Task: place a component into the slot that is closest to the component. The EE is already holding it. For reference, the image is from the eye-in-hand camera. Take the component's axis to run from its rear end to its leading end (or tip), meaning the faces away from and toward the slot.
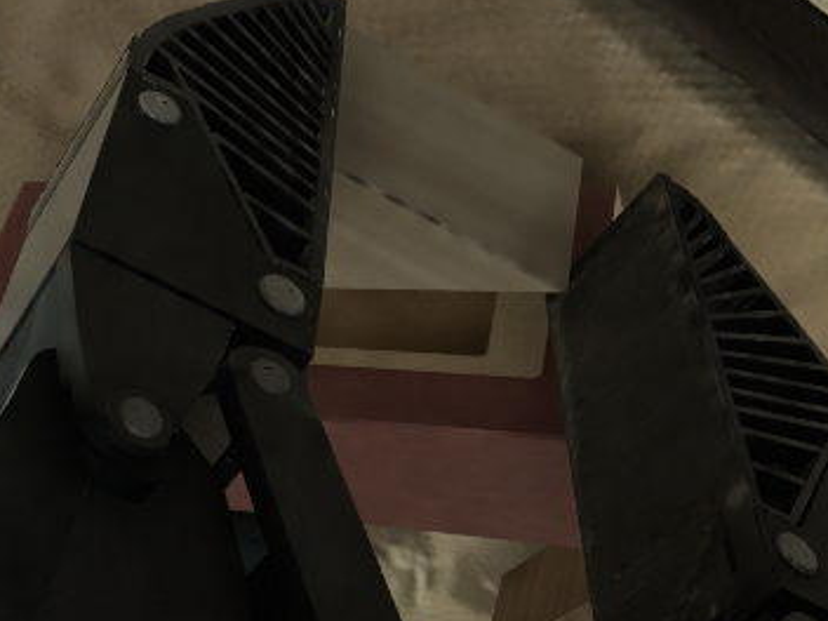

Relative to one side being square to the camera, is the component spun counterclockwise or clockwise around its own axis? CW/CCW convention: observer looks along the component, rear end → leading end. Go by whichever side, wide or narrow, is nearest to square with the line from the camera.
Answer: Clockwise

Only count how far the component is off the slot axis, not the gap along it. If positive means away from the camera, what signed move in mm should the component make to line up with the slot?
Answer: +18.0 mm

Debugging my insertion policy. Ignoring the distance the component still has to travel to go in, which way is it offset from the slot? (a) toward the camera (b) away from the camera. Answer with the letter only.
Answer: a

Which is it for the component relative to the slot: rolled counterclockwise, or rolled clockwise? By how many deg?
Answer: Counterclockwise, 1.8°

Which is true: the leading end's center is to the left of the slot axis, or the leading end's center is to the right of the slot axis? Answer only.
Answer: Right

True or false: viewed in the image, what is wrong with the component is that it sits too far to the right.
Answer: True

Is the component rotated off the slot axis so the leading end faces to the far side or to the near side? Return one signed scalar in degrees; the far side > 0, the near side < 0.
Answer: -1.4

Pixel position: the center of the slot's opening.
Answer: (285, 275)

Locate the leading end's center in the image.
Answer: (332, 223)

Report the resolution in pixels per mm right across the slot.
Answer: 5.9

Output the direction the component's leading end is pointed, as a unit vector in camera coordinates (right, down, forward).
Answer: [0.30, 0.70, 0.65]

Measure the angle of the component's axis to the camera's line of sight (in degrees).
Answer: 43.1°

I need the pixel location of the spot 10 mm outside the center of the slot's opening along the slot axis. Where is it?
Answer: (267, 240)

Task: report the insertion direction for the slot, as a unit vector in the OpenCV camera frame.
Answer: [0.32, 0.67, 0.67]

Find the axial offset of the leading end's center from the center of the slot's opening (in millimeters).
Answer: 27.1 mm

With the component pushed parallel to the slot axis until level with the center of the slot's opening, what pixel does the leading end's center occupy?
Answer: (378, 326)

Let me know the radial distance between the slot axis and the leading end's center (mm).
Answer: 20.7 mm
